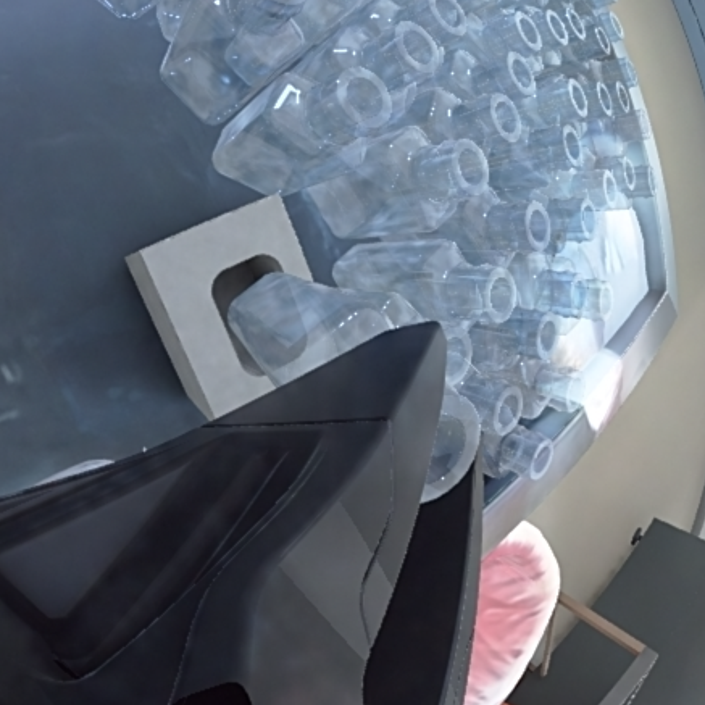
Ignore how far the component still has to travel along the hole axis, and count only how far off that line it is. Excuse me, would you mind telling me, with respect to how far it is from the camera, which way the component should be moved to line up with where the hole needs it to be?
Nearer the camera

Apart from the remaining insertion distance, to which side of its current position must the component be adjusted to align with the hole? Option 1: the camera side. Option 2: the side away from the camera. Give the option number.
1

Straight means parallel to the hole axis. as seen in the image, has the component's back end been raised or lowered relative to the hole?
it's been lowered.

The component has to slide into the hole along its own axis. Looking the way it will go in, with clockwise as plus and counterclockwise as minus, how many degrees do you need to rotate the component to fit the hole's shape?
+15°

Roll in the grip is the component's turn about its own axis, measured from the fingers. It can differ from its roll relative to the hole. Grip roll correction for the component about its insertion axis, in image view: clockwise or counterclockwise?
clockwise

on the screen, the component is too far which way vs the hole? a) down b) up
a

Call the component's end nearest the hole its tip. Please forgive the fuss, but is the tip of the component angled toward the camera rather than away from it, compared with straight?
No
